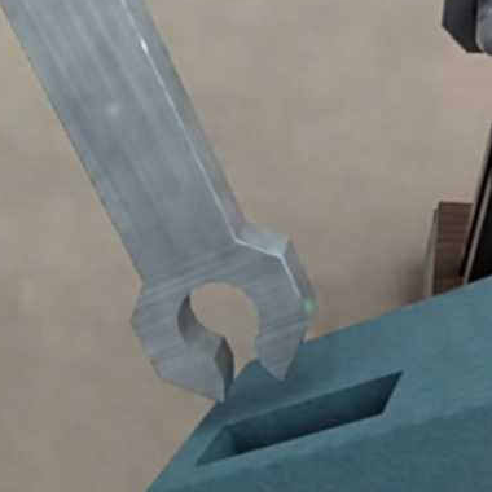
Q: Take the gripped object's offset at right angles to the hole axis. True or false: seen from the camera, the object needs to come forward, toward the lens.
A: True
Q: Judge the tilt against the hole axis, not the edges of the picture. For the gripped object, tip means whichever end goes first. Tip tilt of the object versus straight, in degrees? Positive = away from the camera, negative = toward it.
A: +4°
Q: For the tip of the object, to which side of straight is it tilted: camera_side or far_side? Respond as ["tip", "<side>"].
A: ["tip", "far_side"]
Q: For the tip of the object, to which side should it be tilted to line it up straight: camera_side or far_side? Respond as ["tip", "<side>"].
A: ["tip", "camera_side"]
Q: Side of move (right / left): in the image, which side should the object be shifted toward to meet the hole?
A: Right
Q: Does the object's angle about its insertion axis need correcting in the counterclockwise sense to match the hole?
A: No.
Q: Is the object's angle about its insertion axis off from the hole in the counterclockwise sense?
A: Yes.
